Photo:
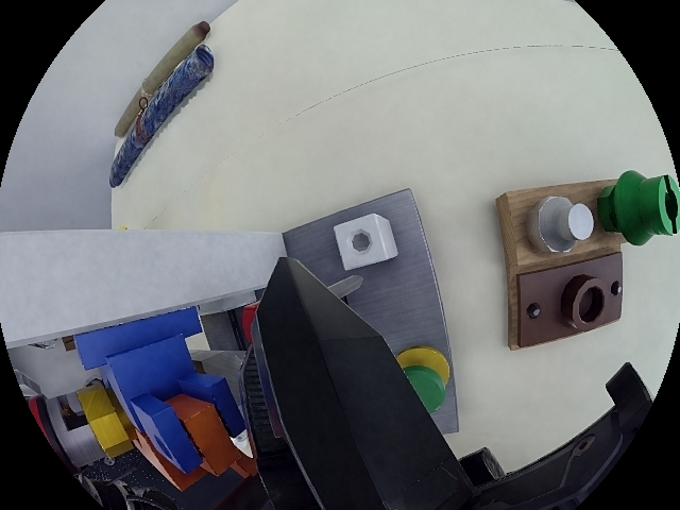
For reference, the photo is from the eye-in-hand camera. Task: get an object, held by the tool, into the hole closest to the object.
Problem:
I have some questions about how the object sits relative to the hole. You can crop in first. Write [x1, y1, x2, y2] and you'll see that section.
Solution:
[310, 210, 440, 340]
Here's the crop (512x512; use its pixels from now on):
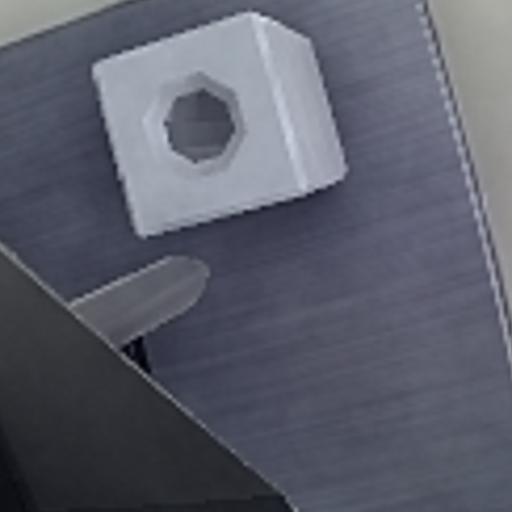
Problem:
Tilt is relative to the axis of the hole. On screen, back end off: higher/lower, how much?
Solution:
Lower, 3°
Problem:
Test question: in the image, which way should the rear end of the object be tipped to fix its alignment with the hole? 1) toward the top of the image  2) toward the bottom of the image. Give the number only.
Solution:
1
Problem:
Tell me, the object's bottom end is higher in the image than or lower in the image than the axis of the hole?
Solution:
lower
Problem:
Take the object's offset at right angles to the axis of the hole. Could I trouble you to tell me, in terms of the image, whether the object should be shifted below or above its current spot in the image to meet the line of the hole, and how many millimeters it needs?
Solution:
Above, 18 mm
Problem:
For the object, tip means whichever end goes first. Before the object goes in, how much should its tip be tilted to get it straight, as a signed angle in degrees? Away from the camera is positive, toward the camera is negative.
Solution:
+14°
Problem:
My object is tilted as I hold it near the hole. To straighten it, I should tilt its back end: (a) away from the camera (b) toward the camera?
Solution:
b
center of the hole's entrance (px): (193, 126)
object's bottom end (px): (200, 271)
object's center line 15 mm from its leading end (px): (134, 305)
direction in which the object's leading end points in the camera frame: [0.56, -0.17, 0.81]
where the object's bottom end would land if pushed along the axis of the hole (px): (210, 265)
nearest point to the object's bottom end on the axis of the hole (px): (182, 126)
